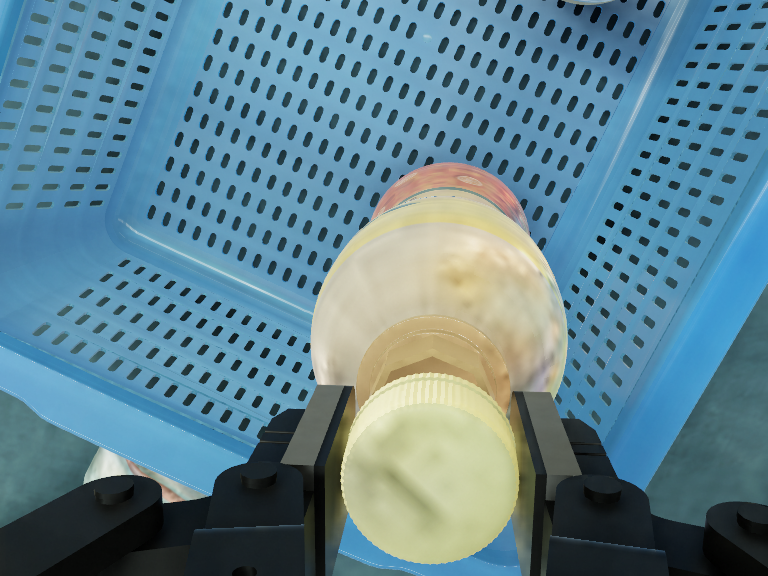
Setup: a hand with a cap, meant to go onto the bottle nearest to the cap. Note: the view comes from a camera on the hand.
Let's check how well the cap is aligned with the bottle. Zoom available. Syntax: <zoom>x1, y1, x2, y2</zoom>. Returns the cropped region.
<zoom>270, 236, 610, 576</zoom>
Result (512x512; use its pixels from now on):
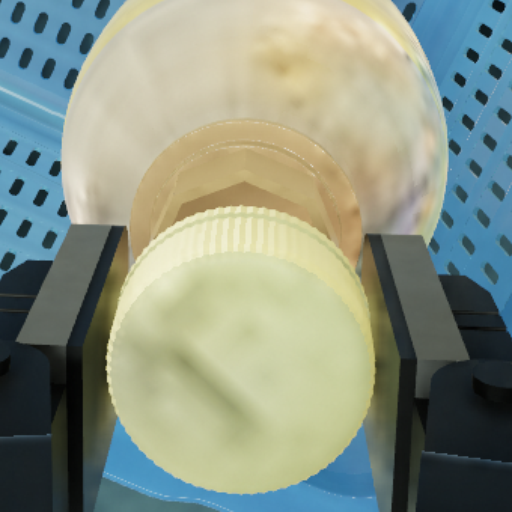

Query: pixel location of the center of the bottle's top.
[241, 265]

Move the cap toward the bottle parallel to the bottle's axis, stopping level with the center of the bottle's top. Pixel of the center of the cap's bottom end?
[244, 293]

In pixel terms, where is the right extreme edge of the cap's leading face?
[370, 334]

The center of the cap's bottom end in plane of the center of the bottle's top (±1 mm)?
no

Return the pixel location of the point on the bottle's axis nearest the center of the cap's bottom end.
[240, 296]

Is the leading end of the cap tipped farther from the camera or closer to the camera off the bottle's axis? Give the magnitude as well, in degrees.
1° farther

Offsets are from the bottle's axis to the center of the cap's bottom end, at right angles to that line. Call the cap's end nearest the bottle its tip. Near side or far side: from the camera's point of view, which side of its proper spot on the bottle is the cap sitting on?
Far side

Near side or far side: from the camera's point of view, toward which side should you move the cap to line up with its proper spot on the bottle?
Near side

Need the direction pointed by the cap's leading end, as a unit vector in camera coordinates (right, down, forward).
[0.07, -0.20, 0.98]

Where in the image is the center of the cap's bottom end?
[242, 326]
